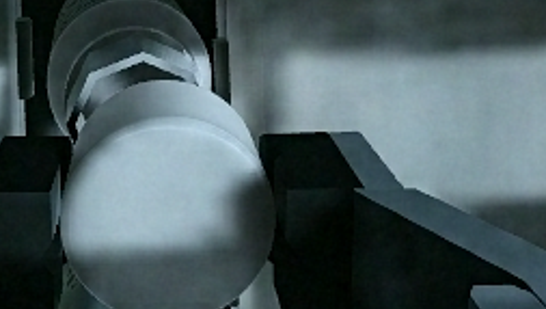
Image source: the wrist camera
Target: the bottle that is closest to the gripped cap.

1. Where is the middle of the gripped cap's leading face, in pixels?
(164, 168)

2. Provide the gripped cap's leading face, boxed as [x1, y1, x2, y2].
[72, 79, 255, 254]

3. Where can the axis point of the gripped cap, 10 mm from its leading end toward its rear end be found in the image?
(166, 207)

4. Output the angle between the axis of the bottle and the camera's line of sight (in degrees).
26°

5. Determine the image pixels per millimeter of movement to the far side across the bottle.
5.7

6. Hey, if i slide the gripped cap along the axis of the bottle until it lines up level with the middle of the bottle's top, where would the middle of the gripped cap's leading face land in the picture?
(160, 153)

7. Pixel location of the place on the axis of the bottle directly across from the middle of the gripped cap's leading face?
(143, 137)

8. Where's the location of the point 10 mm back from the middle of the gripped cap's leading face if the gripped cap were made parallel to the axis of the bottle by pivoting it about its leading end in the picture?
(174, 205)

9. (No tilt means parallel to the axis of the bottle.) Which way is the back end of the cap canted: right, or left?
It's canted left.

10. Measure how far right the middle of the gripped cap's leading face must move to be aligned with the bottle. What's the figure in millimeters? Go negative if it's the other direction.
-2.0

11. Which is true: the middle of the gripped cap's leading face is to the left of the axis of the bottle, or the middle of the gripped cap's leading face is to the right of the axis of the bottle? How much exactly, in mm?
right, 2.0 mm

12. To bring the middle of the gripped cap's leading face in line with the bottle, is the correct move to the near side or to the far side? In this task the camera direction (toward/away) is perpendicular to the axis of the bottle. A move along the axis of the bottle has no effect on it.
near side

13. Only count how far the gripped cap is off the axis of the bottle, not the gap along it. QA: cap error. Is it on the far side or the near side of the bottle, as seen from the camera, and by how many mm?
Far side, 6.0 mm
